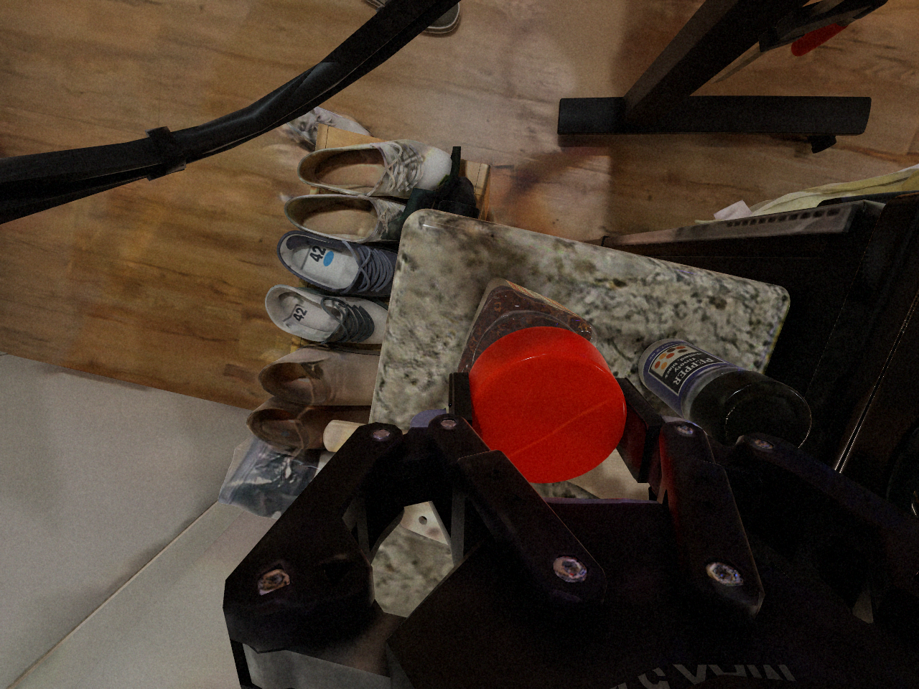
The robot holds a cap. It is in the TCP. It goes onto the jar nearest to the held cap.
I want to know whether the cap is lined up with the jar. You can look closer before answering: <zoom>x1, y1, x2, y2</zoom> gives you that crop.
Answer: <zoom>450, 260, 670, 480</zoom>
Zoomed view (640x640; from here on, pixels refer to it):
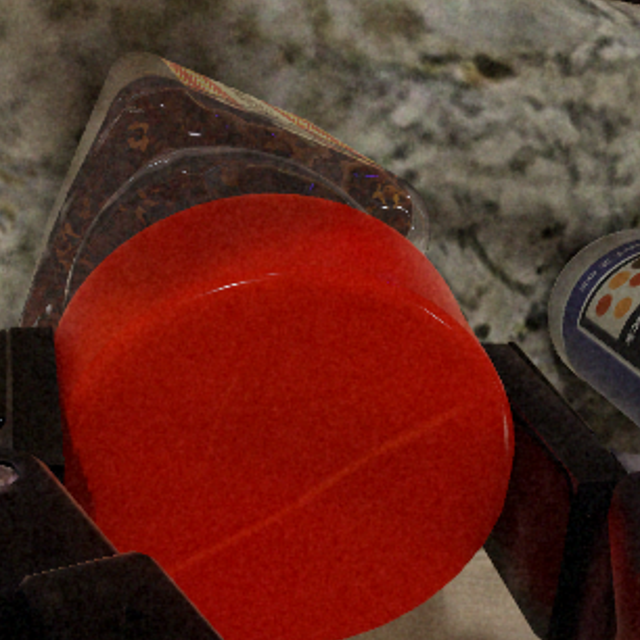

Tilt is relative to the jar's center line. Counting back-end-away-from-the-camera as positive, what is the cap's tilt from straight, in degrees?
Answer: 14 degrees

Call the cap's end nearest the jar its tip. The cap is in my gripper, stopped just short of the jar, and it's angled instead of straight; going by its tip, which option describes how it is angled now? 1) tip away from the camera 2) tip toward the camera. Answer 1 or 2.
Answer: 2

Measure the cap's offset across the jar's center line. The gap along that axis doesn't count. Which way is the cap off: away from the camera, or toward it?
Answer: away

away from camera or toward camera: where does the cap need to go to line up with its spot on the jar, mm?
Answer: toward camera, 2 mm

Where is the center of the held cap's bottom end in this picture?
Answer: x=252, y=382

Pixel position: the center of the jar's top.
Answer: x=241, y=349

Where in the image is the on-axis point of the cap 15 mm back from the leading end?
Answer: x=271, y=447

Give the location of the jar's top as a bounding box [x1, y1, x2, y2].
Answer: [64, 173, 424, 515]

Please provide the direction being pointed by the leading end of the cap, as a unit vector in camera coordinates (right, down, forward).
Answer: [0.01, -0.43, 0.90]

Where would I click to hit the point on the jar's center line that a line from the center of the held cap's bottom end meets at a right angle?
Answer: x=247, y=367

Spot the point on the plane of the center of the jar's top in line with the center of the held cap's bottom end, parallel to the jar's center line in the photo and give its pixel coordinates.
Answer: x=246, y=364

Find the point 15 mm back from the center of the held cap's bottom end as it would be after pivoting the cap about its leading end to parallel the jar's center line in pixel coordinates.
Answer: x=265, y=420

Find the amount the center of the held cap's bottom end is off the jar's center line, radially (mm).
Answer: 2
